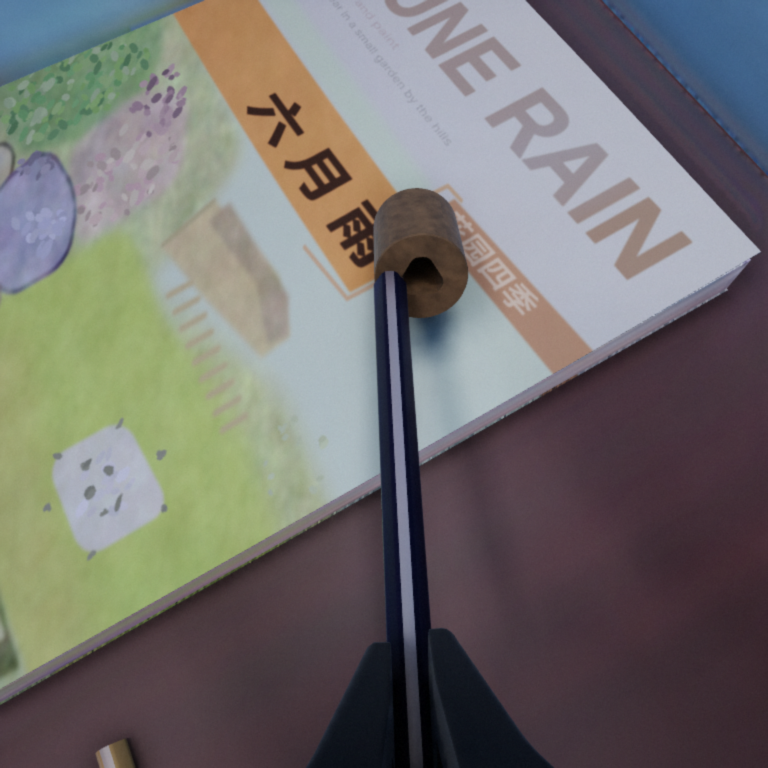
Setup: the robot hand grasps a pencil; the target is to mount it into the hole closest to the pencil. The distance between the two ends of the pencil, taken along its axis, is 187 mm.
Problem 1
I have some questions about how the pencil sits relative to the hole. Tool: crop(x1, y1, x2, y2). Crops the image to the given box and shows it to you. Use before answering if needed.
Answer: crop(290, 240, 480, 430)
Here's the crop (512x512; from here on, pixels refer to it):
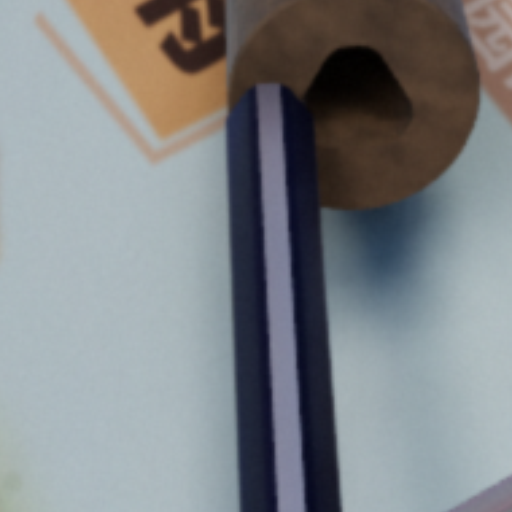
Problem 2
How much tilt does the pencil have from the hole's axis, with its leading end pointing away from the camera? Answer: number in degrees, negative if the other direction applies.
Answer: -19
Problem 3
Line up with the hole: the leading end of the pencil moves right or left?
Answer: right
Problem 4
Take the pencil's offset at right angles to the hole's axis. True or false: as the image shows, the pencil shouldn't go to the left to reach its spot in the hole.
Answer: True
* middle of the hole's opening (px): (354, 102)
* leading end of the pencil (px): (269, 115)
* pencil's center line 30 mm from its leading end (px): (286, 423)
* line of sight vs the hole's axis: 28°
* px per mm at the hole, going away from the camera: 11.0
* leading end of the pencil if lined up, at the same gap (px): (355, 109)
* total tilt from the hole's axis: 19°
